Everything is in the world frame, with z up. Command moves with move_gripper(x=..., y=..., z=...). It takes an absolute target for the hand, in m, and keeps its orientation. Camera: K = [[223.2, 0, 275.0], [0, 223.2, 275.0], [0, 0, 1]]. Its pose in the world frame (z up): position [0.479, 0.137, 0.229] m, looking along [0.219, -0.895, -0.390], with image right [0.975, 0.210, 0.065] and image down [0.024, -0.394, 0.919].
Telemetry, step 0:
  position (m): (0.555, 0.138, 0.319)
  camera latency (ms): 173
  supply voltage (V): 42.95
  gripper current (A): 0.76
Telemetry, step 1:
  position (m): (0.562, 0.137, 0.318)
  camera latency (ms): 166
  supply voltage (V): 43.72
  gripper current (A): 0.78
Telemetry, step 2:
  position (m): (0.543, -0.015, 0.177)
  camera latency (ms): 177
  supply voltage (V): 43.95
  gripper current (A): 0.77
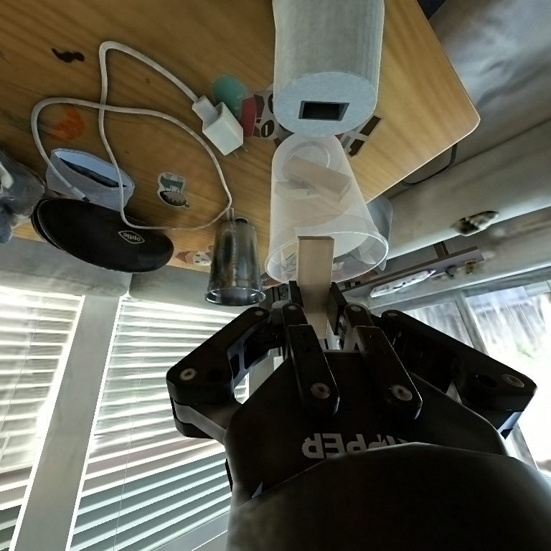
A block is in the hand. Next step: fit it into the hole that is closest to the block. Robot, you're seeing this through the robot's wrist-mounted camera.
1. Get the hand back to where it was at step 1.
move_gripper(x=0.562, y=0.137, z=0.318)
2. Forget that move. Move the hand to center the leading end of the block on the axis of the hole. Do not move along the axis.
move_gripper(x=0.541, y=-0.012, z=0.179)
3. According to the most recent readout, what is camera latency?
177 ms
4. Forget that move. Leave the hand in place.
move_gripper(x=0.543, y=-0.015, z=0.177)
